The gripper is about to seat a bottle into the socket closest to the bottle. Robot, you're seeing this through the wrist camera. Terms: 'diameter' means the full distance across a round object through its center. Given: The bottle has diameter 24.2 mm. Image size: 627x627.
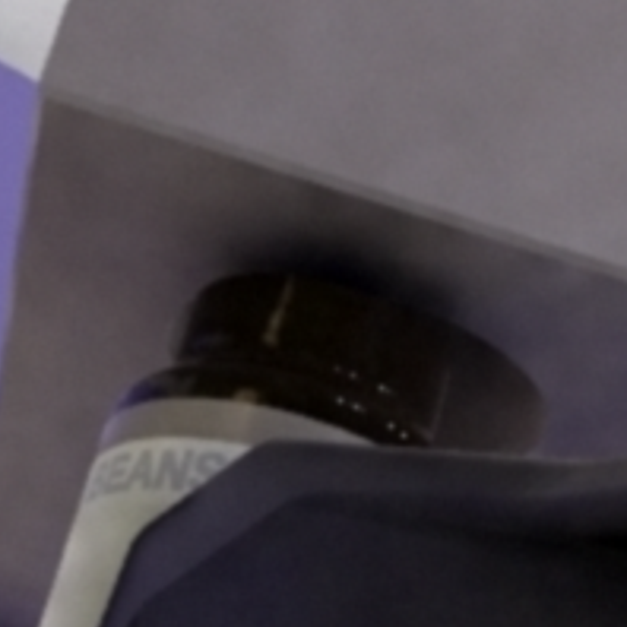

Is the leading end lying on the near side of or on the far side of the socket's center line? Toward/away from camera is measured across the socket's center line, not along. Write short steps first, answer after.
Leading end at (319, 343), socket at (354, 385)
Gap along the axis ≈ 2.9 mm
Pushed straight in, it lands at (329, 306)
Its miss has a component of 69.5 px to the near side
Scale that way ≈ 6.26 px/mm
Offset = 69.5 / 6.26 = 11.1 mm
So: Near side
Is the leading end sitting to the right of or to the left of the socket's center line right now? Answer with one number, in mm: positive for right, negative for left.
-3.2
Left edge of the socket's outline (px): (166, 335)
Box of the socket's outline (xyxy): [166, 282, 548, 474]
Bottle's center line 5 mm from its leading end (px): (301, 407)
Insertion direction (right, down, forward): [0.24, -0.88, 0.40]
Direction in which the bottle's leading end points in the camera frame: [0.26, -0.88, 0.39]
